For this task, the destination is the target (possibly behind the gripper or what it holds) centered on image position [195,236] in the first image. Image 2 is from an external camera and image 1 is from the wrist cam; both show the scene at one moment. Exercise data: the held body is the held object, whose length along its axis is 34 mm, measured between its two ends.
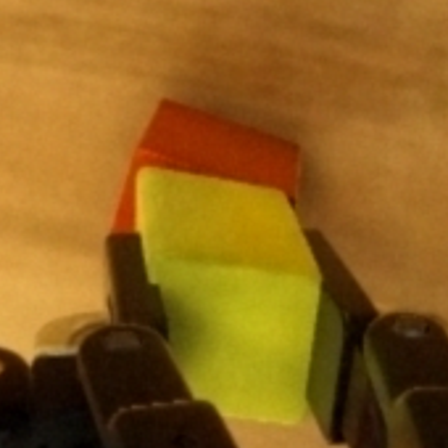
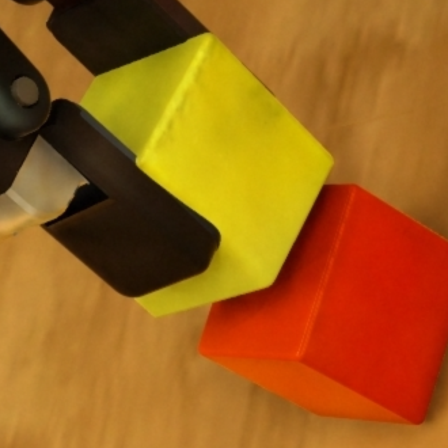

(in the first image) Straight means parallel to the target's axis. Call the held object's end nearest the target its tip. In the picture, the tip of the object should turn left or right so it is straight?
right
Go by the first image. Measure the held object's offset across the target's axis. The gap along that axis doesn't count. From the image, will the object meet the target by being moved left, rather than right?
Yes
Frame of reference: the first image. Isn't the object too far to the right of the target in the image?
Yes
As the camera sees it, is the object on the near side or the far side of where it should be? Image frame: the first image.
the near side
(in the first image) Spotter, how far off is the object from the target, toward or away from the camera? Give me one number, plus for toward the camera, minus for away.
+1.8 mm
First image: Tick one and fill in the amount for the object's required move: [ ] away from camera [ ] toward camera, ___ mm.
Away from camera, 1.8 mm
